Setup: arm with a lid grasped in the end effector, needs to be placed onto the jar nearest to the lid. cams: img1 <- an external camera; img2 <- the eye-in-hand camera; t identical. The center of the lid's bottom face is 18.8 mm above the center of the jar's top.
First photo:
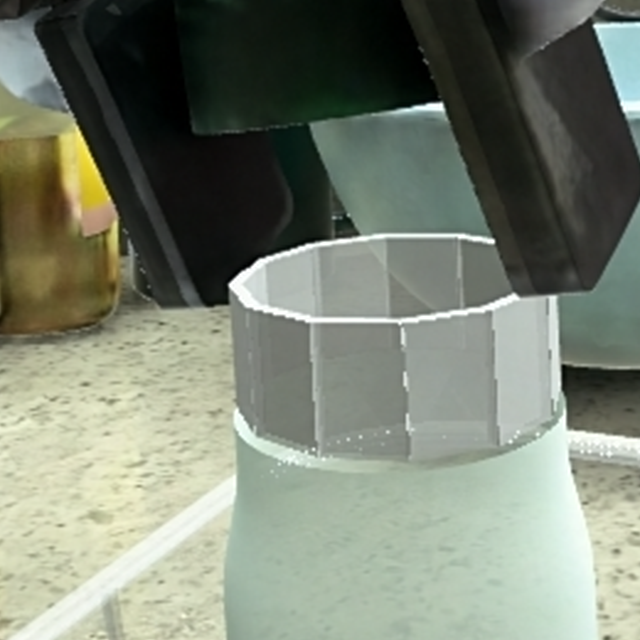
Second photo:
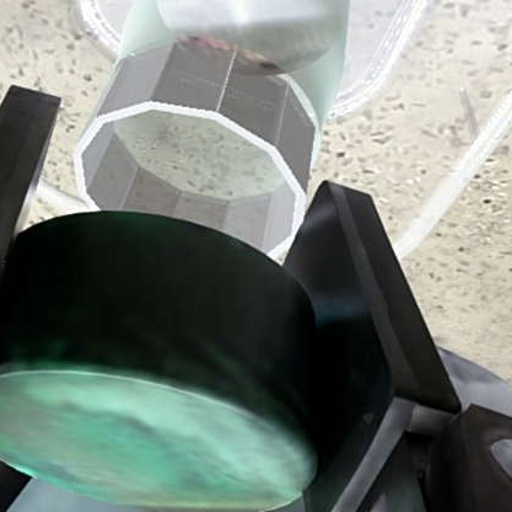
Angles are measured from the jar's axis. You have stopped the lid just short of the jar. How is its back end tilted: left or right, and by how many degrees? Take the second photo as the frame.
Right, 8°
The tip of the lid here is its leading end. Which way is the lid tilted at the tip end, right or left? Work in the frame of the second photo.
Left
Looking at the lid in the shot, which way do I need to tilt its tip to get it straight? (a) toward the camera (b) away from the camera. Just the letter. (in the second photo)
b
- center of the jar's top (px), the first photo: [392, 273]
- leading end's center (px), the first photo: [380, 106]
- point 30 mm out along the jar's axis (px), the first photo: [377, 5]
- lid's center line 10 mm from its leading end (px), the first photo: [365, 16]
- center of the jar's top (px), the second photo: [184, 194]
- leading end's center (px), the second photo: [151, 304]
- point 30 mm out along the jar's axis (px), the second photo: [123, 389]
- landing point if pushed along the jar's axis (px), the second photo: [186, 194]
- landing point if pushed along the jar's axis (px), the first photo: [389, 273]
